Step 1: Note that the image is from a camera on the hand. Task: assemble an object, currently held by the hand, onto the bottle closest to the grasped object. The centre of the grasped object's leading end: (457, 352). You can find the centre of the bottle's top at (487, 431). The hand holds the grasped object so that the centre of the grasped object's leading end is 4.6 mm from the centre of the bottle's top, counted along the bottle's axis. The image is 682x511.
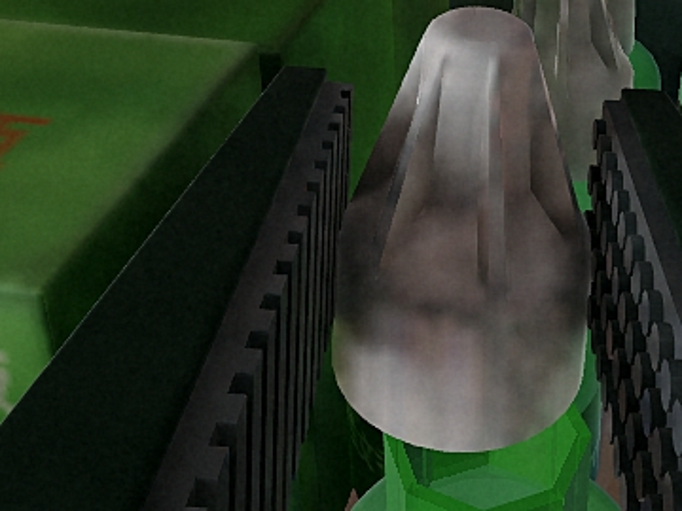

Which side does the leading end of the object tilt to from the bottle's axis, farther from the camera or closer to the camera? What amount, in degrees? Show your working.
If it were straight, the object would be seen about 47° from end-on
It's seen about 47° from end-on
Its top leans 47 - 47 = 0°
Answer: 0°
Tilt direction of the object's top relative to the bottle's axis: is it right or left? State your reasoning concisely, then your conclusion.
Leading end at (457, 352)
30 mm back along its center line: (475, 109)
If it were straight, that would be at (454, 111)
The difference has a component of 20.6 px right
At about 10.33 px/mm, that's 20.6 / 10.33 = 2.0 mm
Its top leans asin(2.0 / 30) = 4° that way, so its leading end points left
Answer: right
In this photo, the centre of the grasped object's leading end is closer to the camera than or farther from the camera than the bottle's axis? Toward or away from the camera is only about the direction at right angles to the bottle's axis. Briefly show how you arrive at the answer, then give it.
Leading end at (457, 352), bottle at (487, 431)
Gap along the axis ≈ 4.6 mm
Pushed straight on, it lands at (458, 384)
Its miss has a component of 47.1 px farther from the camera
Scale that way ≈ 7.37 px/mm
Offset = 47.1 / 7.37 = 6.4 mm
Answer: farther
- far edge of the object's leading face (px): (458, 270)
